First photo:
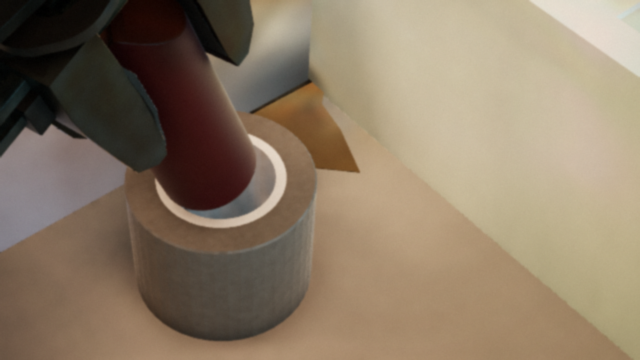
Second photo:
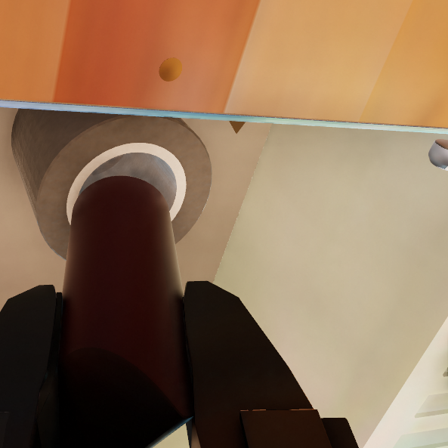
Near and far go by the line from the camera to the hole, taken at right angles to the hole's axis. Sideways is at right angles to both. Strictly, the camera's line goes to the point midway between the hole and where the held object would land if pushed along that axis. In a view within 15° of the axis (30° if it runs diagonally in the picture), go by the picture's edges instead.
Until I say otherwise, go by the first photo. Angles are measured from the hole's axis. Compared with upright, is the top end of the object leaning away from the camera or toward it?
toward
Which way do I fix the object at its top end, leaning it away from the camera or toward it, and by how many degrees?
Away from the camera, 10.4°
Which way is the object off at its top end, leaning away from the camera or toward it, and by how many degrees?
Toward the camera, 10.4°
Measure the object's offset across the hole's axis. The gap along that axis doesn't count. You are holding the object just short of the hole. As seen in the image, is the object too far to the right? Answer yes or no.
No
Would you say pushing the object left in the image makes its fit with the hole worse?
Yes
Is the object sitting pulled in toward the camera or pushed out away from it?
Pulled in toward the camera, 3.6 mm.
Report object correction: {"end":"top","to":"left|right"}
{"end":"top","to":"right"}
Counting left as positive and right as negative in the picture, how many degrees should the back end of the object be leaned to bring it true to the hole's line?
-15.8°
